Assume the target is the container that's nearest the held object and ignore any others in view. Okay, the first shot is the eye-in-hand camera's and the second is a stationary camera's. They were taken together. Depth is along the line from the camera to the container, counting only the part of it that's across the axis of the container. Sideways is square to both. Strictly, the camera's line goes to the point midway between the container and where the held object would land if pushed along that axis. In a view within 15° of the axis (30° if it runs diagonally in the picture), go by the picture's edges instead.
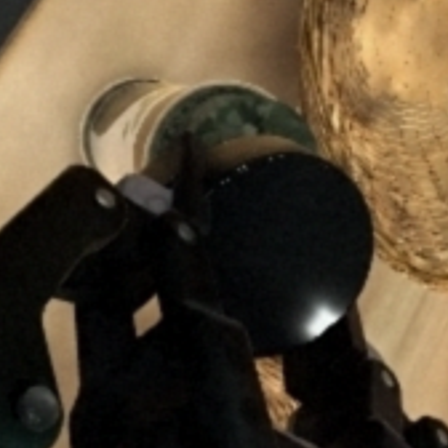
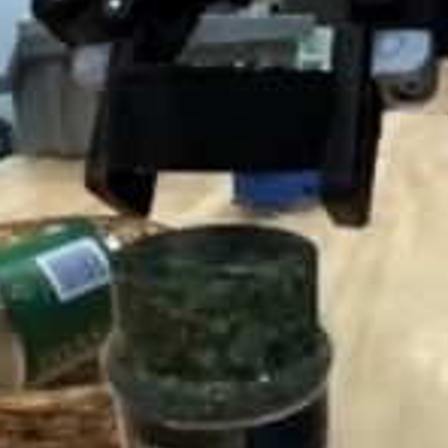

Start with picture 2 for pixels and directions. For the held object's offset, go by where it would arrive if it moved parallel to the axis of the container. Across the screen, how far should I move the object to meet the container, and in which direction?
3 mm to the left
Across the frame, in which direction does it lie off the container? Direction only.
right
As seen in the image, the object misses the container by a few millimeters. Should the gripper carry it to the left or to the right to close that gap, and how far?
To the left, 3 mm
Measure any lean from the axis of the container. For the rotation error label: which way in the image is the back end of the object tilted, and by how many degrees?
Right, 3°
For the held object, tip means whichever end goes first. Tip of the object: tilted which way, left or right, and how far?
3° to the left
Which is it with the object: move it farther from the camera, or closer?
Move it closer to the camera, 14 mm.
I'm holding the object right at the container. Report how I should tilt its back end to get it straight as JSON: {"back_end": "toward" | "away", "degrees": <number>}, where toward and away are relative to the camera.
{"back_end": "toward", "degrees": 8}
